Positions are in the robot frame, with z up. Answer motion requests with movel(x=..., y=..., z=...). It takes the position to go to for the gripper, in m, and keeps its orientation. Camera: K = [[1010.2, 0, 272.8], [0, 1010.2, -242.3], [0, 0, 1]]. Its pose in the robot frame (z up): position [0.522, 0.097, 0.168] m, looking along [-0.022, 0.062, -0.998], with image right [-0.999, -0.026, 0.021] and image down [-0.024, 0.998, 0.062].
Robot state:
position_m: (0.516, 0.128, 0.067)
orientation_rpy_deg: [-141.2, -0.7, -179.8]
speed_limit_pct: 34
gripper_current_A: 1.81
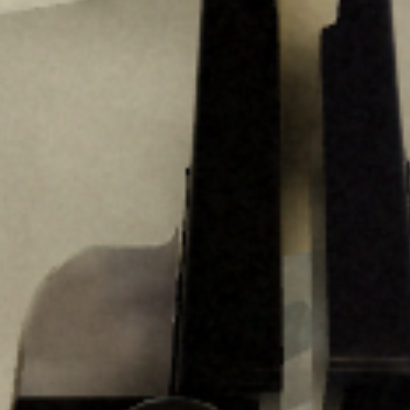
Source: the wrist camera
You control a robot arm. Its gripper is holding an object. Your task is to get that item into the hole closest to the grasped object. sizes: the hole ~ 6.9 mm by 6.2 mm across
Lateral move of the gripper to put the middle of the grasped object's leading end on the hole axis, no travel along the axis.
movel(x=0.515, y=0.128, z=0.067)

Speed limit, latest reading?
34%
